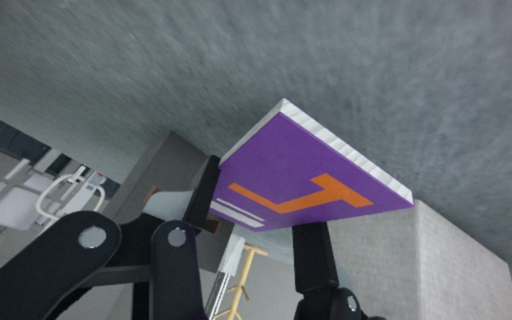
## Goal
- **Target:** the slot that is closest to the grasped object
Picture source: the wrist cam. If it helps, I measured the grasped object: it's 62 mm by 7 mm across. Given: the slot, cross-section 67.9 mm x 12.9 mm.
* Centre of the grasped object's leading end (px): (223, 212)
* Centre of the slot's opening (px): (187, 212)
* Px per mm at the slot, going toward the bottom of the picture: 1.2
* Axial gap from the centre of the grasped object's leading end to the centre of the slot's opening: 43 mm
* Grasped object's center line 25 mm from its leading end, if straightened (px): (244, 214)
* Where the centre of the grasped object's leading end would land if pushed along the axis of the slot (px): (195, 210)

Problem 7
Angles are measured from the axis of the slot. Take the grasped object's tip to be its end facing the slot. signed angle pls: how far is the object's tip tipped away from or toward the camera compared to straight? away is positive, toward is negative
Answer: +13.3°

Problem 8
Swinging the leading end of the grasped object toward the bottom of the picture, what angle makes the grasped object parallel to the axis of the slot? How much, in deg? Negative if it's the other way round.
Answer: -10.2

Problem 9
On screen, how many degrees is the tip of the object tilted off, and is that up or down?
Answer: 10.2°, down

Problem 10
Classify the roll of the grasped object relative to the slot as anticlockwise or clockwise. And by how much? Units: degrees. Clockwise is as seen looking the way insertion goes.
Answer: Anticlockwise, 0.2 deg

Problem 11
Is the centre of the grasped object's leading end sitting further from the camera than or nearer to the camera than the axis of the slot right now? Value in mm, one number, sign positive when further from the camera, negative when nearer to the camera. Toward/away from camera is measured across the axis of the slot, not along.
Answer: 7

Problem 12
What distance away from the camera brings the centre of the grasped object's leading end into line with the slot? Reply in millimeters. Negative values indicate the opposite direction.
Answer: -7
